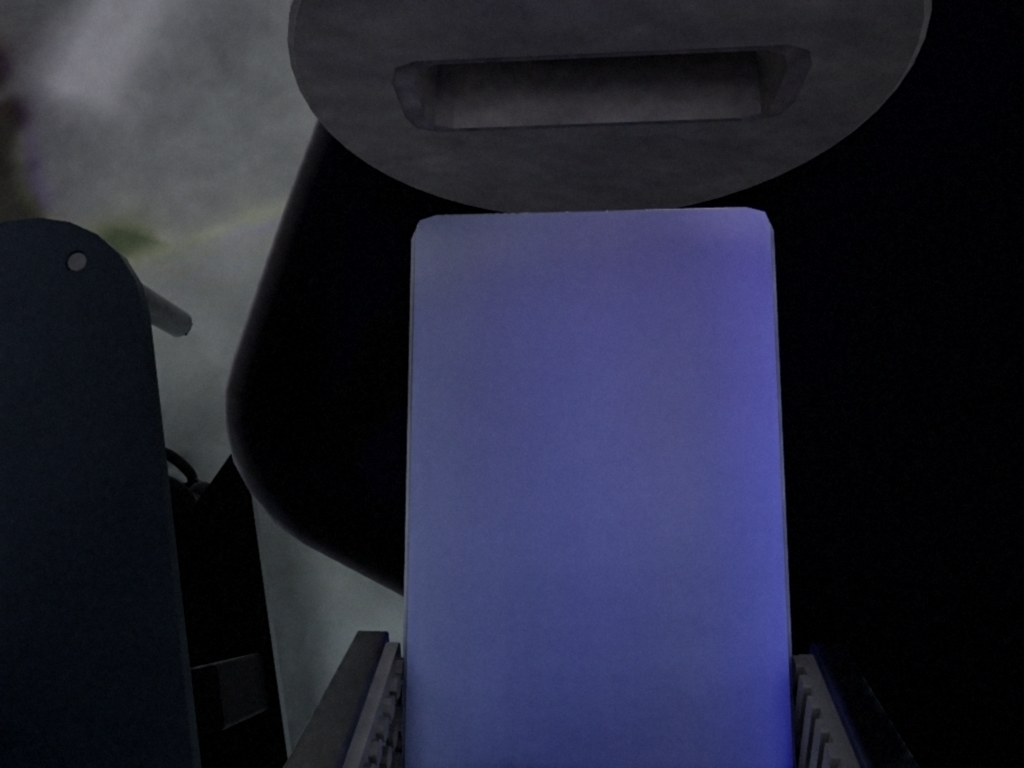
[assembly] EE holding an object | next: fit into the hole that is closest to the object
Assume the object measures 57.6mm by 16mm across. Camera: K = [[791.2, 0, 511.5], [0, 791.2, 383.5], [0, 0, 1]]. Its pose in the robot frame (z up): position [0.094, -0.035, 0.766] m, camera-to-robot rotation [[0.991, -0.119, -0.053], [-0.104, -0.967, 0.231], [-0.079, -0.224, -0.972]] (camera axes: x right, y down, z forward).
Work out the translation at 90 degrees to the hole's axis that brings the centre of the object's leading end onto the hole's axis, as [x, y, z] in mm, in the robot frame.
[1.6, -0.2, 2.3]
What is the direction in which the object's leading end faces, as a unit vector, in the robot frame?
[0.11, 0.99, 0.09]
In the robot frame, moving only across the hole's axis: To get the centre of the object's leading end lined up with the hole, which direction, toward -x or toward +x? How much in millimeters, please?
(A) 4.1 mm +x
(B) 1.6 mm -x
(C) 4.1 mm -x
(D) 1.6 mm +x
D
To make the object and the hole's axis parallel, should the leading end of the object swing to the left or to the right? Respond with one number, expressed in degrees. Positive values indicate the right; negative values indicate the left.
0
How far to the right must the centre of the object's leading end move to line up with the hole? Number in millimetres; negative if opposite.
+1.7
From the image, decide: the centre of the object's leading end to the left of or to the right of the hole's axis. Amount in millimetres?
left, 1.7 mm
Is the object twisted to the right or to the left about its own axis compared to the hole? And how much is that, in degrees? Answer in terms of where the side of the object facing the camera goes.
0 degrees
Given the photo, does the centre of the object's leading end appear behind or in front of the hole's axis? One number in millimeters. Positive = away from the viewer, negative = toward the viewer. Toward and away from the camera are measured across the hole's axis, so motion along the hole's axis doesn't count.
+2.3
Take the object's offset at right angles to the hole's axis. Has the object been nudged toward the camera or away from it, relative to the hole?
Away from it
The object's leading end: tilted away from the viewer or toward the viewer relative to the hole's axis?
toward
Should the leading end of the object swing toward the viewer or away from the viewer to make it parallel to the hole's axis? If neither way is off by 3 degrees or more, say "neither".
away
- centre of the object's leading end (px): (588,219)
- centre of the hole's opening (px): (596,92)
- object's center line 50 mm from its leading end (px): (591,526)
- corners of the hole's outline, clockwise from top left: (407,65), (795,48), (767,116), (429,129)
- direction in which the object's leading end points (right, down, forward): [0.00, -0.99, 0.13]
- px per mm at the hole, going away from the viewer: 3.4
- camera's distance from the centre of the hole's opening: 14.3 cm
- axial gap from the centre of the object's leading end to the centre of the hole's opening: 21.9 mm
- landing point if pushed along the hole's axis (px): (586,100)
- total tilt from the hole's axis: 5 degrees
